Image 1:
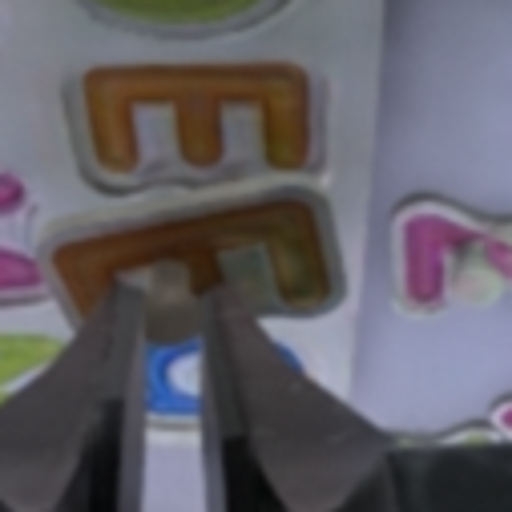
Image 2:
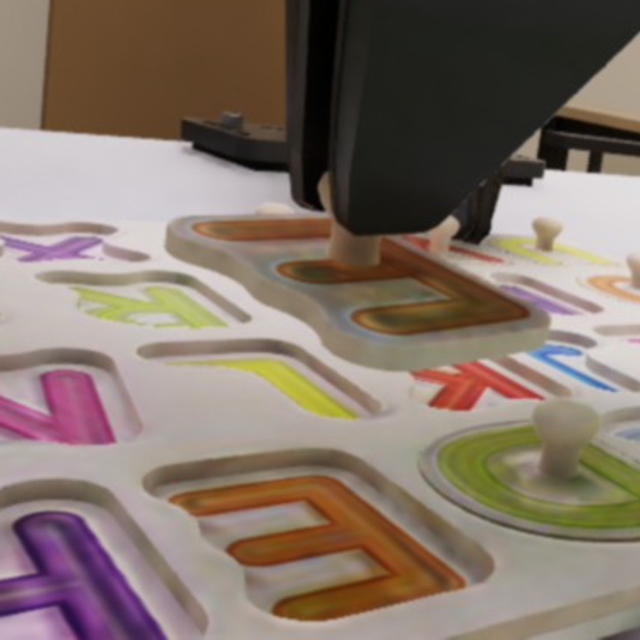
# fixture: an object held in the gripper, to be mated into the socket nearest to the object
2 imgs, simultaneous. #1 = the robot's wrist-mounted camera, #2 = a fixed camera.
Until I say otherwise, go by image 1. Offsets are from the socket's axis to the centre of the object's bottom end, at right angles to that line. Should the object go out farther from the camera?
Yes

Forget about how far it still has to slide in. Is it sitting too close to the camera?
Yes

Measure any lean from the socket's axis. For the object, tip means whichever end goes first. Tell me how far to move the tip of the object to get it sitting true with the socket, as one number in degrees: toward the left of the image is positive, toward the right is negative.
-6°

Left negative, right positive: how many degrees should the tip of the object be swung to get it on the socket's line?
6°

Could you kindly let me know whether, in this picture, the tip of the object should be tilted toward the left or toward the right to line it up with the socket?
The tip should be tilted toward the right.

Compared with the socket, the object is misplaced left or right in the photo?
Right

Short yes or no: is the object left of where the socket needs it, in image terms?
No

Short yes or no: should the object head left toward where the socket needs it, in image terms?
Yes

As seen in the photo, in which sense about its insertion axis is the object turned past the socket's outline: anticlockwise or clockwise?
anticlockwise

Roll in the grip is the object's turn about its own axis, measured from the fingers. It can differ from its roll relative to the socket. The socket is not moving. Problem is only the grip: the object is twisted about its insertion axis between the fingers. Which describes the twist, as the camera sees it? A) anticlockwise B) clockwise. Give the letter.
A

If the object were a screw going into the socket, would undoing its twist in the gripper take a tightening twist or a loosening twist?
It would take a tightening twist of 15 degrees.

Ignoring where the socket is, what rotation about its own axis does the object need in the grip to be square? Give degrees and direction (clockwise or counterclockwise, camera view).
15° clockwise
